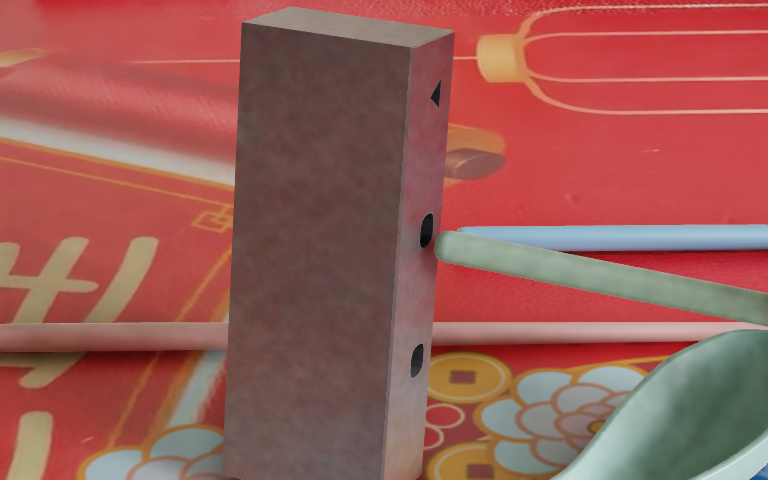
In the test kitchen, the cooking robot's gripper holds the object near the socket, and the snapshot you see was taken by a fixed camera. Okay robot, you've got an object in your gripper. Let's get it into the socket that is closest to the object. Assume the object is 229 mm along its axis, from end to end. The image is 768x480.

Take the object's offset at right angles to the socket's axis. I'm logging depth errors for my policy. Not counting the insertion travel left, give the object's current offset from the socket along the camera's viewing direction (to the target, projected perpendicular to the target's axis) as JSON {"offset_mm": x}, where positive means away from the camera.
{"offset_mm": -1}
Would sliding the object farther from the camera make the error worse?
No
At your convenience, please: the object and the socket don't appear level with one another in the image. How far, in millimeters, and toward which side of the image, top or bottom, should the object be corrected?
Toward the top, 2 mm
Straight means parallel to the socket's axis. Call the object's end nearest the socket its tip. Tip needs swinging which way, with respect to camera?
Away from the camera.
